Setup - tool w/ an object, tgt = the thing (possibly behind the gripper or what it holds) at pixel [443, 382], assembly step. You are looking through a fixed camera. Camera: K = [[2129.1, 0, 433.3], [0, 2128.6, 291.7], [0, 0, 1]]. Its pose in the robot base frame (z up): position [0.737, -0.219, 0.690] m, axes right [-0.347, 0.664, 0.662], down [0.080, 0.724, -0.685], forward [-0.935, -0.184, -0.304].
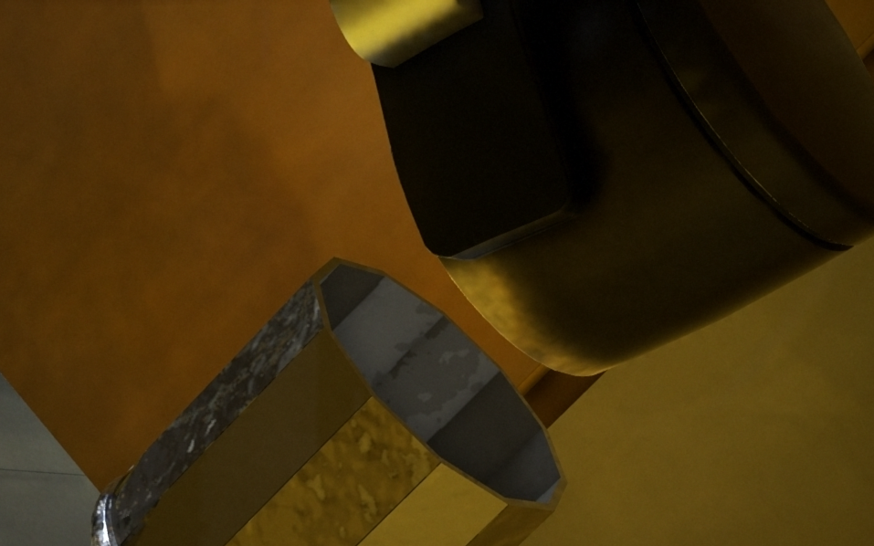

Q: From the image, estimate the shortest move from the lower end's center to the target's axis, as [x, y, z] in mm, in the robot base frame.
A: [-0.3, 9.9, 0.0]
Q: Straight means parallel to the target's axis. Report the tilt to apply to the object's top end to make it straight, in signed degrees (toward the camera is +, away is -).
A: -9°
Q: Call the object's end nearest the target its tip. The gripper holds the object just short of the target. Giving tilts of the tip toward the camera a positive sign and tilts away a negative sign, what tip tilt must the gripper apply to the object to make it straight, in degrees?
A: +9°
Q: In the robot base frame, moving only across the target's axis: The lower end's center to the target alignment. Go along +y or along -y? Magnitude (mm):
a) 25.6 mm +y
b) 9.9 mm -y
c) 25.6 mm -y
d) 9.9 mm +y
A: d
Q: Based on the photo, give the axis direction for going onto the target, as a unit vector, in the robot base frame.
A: [0.00, 0.00, -1.00]
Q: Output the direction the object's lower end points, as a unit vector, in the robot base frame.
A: [-0.12, -0.23, -0.97]
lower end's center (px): (503,224)
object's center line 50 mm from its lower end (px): (788,36)
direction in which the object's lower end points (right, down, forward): [-0.75, 0.49, 0.45]
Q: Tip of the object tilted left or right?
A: Left
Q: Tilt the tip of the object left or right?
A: Right
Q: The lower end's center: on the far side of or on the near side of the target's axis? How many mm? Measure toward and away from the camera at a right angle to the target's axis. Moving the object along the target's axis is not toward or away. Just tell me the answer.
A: far side, 1.4 mm
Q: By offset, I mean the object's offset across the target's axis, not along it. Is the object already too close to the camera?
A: No
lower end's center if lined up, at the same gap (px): (550,273)
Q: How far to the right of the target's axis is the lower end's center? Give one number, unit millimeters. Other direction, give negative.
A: -9.8
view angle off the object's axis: 66 degrees
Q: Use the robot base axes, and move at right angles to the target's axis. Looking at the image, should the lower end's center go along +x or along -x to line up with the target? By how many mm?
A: -x, 0.3 mm
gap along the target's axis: 23.2 mm
